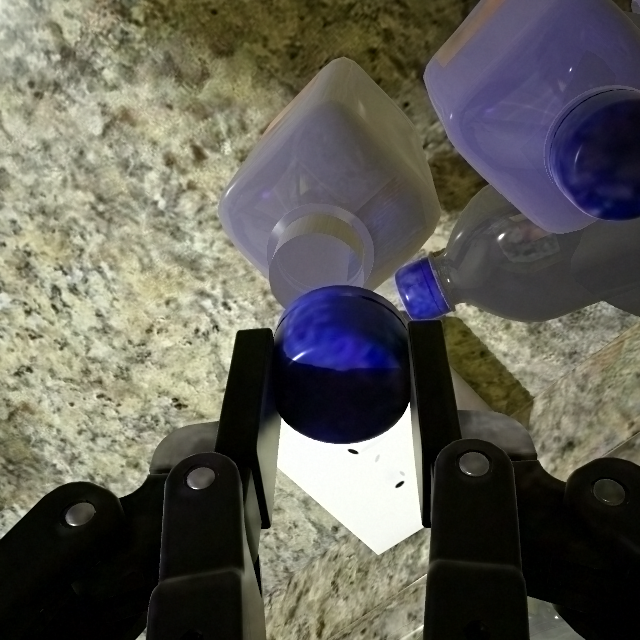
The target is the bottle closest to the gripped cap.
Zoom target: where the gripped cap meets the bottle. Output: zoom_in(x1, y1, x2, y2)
zoom_in(240, 180, 530, 470)
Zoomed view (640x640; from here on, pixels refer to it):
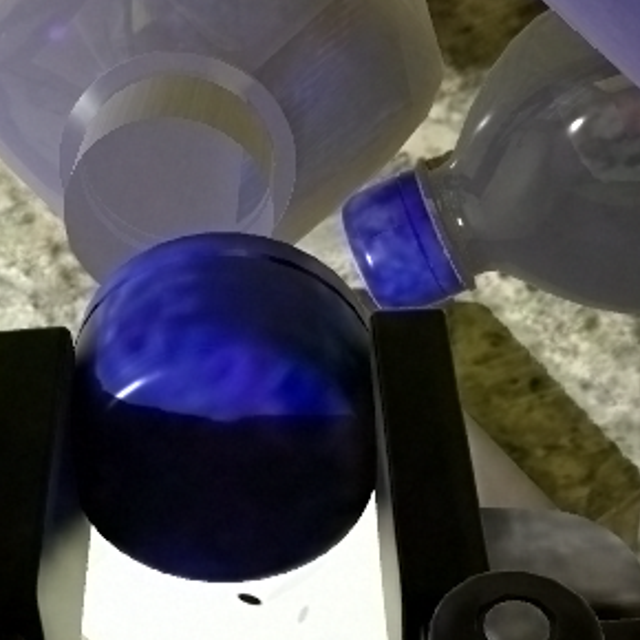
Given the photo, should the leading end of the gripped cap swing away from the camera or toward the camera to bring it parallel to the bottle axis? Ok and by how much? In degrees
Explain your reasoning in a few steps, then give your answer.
Leading end at (224, 359)
10 mm back along its center line: (223, 419)
If it were straight, that would be at (221, 408)
The difference has a component of 10.4 px away from the camera
At about 8.84 px/mm, that's 10.4 / 8.84 = 1.2 mm
Its back end leans asin(1.2 / 10) = 7° that way, so its leading end points toward the camera
So: 7° away
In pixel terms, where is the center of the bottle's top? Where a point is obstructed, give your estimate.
(168, 216)
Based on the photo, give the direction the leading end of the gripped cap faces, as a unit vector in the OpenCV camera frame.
[0.04, -0.56, 0.83]
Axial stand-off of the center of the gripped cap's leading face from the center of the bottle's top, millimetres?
35.3 mm
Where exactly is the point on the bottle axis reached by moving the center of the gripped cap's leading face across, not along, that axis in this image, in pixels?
(146, 354)
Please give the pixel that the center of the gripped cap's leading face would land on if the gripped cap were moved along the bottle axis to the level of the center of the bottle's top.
(233, 220)
